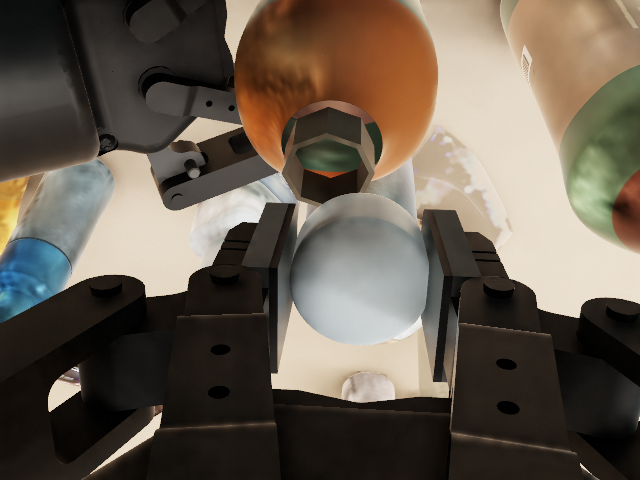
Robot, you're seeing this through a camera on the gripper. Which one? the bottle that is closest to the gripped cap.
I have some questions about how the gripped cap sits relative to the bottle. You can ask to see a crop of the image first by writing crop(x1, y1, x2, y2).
crop(200, 80, 530, 410)
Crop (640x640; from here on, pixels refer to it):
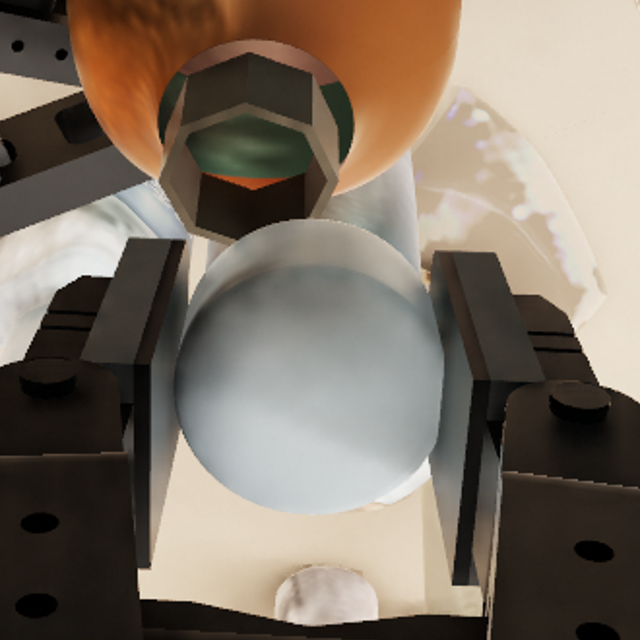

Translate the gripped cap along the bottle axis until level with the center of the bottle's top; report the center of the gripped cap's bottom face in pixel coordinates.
(310, 189)

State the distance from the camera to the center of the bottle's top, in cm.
18.4 cm

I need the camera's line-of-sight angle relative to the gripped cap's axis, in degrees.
23 degrees

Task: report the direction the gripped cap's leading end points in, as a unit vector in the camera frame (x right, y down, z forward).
[0.05, -0.38, 0.92]

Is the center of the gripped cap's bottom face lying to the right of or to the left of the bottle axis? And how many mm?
right, 8.5 mm

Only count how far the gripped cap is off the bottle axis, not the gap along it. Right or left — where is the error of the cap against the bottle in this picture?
Right

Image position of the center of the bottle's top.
(248, 181)

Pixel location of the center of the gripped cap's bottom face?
(310, 335)

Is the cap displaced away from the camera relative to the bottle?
Yes

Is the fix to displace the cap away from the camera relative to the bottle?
No

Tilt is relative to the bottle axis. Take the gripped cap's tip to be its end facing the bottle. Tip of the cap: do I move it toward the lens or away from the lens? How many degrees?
Toward the lens, 17°

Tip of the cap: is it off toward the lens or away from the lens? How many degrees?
Away from the lens, 17°

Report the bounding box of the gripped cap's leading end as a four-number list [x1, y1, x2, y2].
[185, 215, 436, 446]

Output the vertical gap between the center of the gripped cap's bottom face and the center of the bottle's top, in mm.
30.2 mm
